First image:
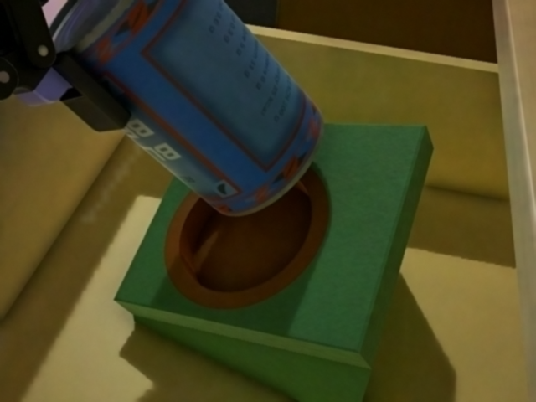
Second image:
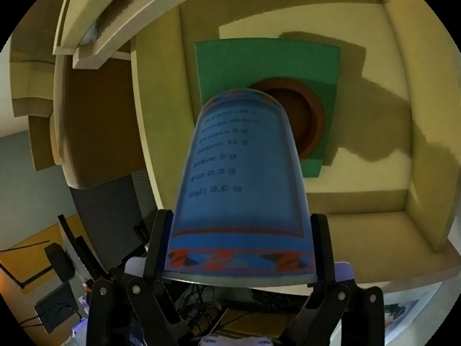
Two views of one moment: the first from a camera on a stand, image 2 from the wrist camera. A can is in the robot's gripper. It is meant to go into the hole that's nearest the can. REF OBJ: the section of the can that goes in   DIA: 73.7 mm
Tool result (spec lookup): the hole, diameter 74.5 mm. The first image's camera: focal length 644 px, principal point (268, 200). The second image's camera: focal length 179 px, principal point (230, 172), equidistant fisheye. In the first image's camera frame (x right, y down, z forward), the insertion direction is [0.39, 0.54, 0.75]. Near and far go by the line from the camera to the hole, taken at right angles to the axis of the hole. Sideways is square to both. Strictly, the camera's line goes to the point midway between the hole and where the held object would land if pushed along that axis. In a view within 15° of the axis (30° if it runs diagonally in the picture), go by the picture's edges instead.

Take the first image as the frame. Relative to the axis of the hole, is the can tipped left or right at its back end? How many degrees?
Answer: Left, 10°
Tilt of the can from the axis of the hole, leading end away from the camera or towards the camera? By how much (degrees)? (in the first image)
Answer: Towards, 13°
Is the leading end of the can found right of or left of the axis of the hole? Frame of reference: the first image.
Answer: Right
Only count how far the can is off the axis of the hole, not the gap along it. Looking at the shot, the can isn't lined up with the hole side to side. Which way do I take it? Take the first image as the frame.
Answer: Left
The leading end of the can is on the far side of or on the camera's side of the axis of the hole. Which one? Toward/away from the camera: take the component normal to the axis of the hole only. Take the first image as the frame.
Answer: Far side
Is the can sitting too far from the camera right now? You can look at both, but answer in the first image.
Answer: Yes
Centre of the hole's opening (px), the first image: (243, 226)
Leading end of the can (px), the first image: (264, 156)
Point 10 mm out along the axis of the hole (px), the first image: (234, 215)
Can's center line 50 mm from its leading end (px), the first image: (199, 93)
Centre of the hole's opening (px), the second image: (279, 128)
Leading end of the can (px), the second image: (243, 128)
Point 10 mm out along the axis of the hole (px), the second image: (281, 132)
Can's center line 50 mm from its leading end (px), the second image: (242, 179)
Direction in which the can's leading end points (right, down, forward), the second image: [0.05, -0.81, 0.58]
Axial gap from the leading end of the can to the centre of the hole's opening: 15 mm
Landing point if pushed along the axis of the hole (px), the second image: (243, 121)
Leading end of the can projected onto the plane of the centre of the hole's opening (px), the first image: (276, 173)
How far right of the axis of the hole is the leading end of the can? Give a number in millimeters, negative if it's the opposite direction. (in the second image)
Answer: -30
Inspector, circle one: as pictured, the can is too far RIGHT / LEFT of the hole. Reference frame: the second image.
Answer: Left
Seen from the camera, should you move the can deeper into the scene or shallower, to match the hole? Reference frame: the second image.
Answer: Deeper
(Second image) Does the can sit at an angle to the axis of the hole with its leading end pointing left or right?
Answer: Right
